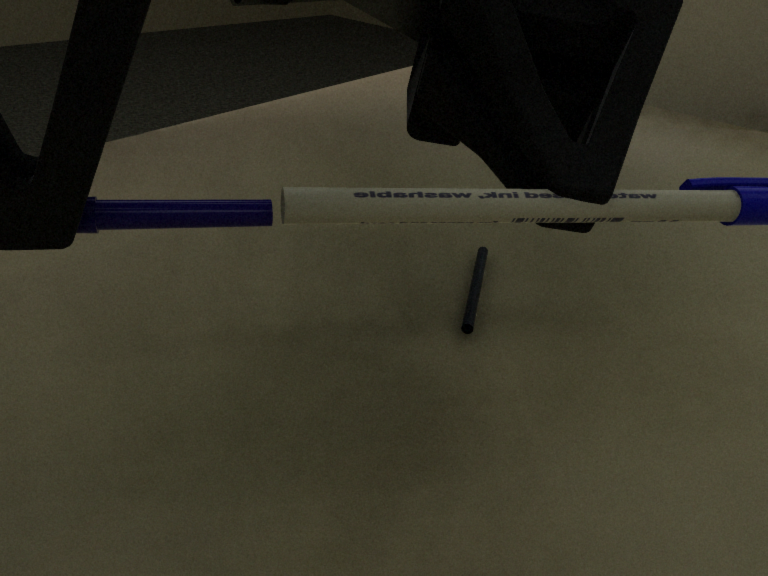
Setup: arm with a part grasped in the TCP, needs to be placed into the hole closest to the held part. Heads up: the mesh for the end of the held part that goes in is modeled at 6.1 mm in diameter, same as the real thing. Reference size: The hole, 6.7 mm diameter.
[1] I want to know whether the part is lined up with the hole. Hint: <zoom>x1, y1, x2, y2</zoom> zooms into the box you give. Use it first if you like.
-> <zoom>130, 130, 330, 330</zoom>
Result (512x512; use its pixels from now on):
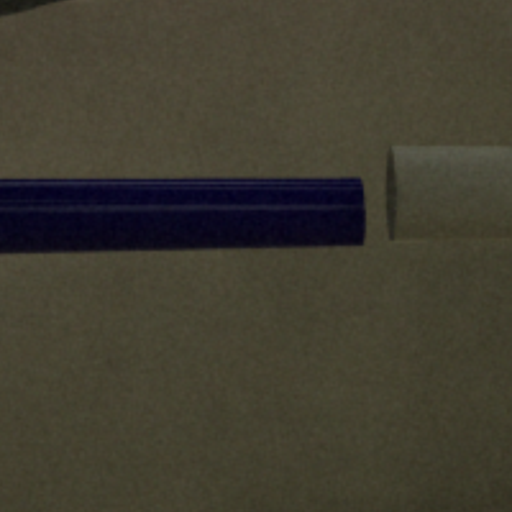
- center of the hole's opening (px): (391, 194)
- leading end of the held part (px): (361, 212)
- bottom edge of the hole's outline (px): (391, 234)
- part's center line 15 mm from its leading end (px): (185, 214)
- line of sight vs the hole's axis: 83°
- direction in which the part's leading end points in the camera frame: [0.97, -0.04, 0.26]
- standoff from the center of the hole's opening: 2.2 mm
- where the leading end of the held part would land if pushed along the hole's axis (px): (387, 212)
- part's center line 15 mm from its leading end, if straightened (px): (184, 212)
